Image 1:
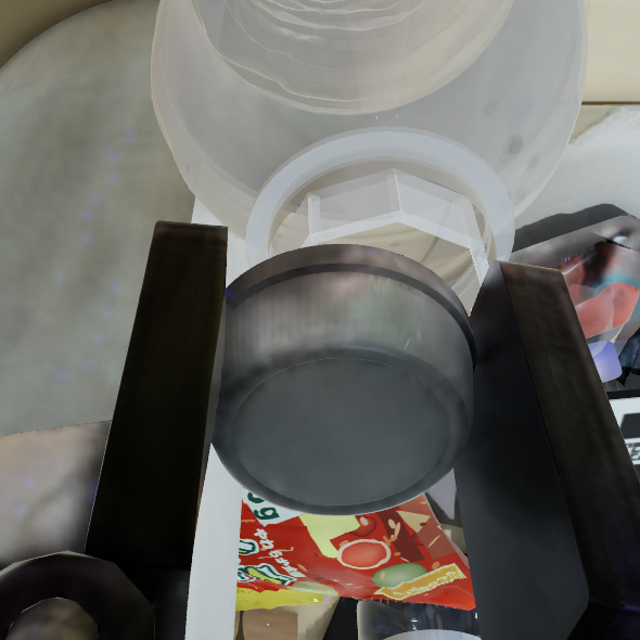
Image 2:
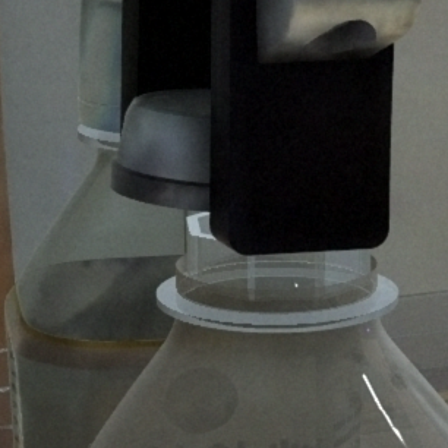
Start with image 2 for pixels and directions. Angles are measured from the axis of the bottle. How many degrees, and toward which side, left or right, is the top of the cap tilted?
4 degrees, right
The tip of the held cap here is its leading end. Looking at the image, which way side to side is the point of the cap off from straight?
Left
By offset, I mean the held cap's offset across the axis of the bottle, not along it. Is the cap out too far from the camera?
Yes
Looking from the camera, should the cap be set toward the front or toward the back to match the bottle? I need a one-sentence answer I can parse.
It should be set toward the front.
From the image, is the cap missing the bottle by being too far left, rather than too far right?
Yes
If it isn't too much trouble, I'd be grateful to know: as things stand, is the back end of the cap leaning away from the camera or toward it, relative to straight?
Away
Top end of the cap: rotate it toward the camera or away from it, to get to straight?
Toward
